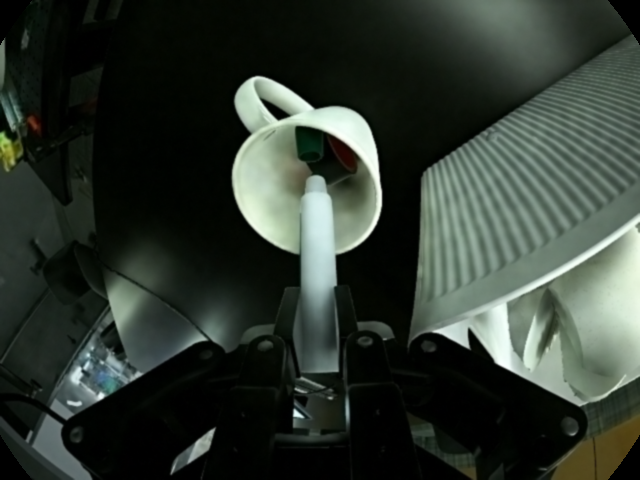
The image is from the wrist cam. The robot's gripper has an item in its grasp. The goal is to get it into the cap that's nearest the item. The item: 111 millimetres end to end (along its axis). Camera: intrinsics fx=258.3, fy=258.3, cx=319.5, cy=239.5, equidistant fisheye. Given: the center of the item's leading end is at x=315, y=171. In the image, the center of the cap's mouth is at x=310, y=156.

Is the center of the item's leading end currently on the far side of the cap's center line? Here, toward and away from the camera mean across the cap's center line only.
No
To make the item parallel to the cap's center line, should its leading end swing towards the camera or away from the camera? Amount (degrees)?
16.9° towards
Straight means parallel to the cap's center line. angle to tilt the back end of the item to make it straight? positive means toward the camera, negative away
-16.9°
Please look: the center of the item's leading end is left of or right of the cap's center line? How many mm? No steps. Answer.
3 mm right
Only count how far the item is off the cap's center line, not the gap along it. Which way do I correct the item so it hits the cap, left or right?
left
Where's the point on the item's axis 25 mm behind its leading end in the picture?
x=316, y=205
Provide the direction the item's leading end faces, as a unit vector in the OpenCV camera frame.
[-0.03, -0.90, 0.44]
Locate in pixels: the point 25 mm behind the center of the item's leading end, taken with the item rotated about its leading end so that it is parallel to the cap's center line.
x=316, y=211
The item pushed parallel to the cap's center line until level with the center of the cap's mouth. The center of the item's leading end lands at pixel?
x=314, y=153
